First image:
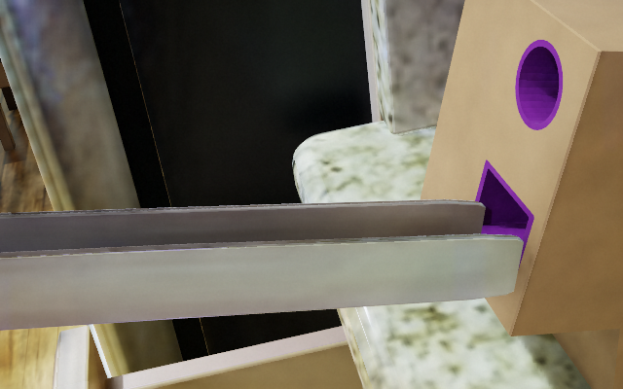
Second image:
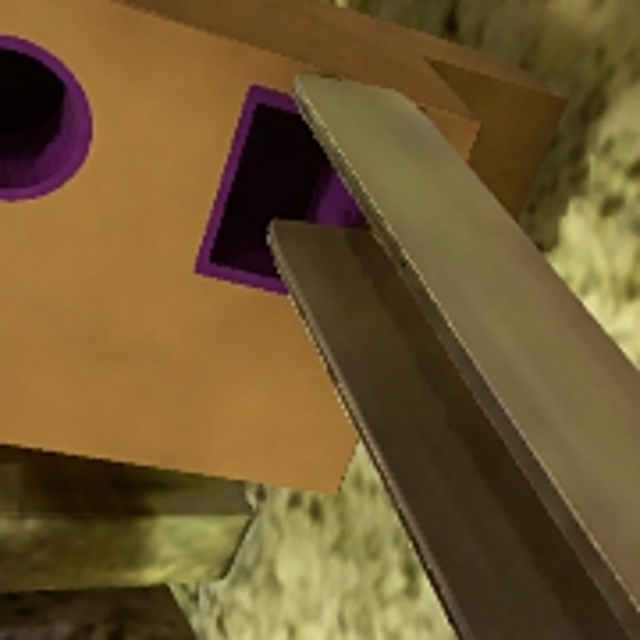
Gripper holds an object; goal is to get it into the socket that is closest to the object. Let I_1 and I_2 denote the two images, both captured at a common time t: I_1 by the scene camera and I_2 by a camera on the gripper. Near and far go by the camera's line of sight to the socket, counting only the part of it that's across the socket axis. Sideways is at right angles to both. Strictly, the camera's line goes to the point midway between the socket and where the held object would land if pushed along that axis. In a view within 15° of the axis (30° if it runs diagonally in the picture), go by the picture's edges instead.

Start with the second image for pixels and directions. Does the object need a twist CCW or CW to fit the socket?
It needs an 8° twist CW.
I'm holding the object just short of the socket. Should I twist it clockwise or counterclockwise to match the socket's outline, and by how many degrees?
Clockwise, 8 degrees.
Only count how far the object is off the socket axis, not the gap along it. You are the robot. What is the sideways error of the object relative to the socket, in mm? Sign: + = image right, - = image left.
+7.9 mm
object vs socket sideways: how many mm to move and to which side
7.9 mm, left
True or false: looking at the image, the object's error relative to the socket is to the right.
True
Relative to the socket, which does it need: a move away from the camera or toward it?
away
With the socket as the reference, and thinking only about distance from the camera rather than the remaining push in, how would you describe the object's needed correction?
Further from the camera
